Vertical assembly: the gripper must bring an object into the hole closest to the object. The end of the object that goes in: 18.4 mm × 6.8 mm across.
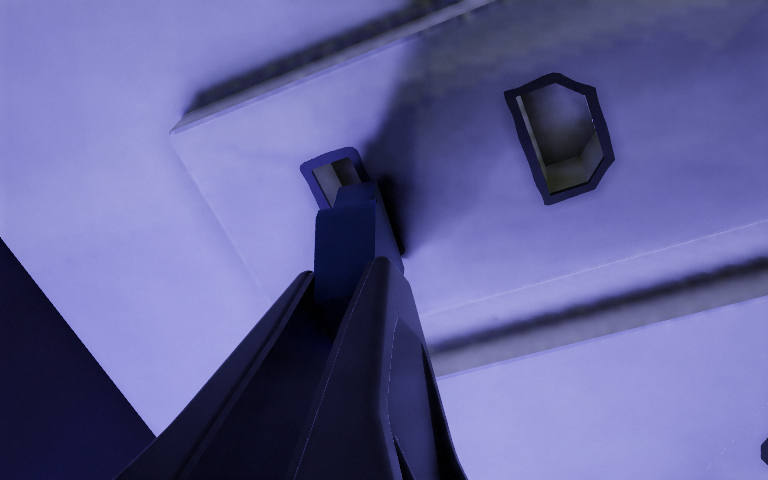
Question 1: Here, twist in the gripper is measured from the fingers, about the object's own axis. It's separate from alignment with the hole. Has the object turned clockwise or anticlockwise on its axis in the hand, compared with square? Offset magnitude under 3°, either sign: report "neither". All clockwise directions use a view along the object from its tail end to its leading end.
neither
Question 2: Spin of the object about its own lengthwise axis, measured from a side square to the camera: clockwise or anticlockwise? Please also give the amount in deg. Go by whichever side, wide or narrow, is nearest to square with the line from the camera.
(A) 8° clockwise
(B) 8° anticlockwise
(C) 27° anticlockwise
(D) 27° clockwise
C
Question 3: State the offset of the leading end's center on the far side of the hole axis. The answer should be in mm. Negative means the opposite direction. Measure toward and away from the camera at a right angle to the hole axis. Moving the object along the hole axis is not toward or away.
1.3
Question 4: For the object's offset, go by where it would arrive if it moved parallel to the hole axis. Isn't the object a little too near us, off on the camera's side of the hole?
No
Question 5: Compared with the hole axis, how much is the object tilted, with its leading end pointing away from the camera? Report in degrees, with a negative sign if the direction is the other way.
-1
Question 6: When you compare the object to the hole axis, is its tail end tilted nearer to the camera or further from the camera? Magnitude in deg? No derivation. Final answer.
Further, 1°
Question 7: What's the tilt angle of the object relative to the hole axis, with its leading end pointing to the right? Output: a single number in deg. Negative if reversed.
-1
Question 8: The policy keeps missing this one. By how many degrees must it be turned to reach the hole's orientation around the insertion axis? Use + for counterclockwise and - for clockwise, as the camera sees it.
8°
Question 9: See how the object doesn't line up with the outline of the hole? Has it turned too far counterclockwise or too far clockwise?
clockwise
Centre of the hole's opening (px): (353, 210)
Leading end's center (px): (372, 229)
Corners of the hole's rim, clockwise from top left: (309, 169), (349, 155), (394, 248), (356, 260)
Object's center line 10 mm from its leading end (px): (365, 262)
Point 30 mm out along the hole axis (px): (321, 314)
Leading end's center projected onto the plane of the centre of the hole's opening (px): (374, 223)
